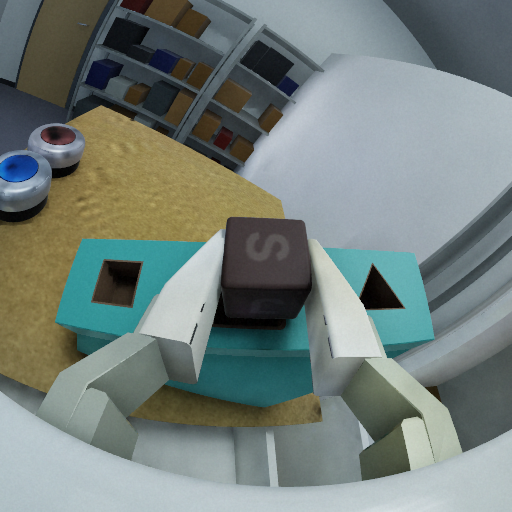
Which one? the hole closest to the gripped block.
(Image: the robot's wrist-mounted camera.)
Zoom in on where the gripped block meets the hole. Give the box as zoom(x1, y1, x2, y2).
zoom(180, 230, 350, 400)
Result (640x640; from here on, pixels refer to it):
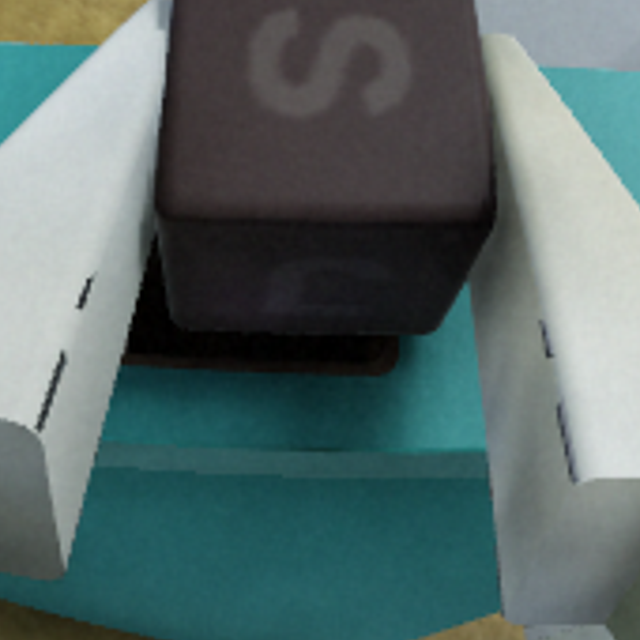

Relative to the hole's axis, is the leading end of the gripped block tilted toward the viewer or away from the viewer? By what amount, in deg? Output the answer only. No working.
Toward, 3°

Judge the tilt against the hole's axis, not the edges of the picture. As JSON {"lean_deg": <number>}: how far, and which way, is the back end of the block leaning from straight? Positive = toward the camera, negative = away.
{"lean_deg": -3}

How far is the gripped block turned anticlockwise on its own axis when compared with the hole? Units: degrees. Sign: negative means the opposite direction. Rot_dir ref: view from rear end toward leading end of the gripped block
+1

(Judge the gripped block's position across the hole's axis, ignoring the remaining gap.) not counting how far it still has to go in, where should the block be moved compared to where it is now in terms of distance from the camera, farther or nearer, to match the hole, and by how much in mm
nearer, 1.4 mm

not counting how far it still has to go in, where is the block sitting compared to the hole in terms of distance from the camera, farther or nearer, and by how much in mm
farther, 1.4 mm

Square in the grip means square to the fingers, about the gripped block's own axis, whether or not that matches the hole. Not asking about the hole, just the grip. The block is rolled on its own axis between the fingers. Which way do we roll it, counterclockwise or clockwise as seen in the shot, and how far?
Clockwise, 5°

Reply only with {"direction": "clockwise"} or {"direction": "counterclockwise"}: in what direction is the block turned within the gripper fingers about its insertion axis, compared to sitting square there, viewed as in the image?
{"direction": "counterclockwise"}

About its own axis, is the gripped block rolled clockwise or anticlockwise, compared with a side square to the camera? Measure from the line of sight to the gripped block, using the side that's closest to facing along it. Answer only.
Anticlockwise

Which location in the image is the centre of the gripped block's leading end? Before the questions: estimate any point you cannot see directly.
(306, 217)

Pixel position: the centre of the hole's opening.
(250, 228)

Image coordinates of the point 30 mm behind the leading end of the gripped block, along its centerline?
(328, 78)

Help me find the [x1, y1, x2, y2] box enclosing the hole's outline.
[102, 105, 386, 363]

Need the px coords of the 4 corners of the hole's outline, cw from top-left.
(130, 105), (382, 116), (386, 363), (102, 351)

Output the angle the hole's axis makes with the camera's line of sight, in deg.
22°

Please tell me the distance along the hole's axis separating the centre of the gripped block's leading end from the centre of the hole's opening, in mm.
1.6 mm

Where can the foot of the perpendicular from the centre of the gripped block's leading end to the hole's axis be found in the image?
(250, 223)

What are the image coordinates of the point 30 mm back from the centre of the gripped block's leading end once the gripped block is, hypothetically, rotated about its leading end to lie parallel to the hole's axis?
(323, 94)
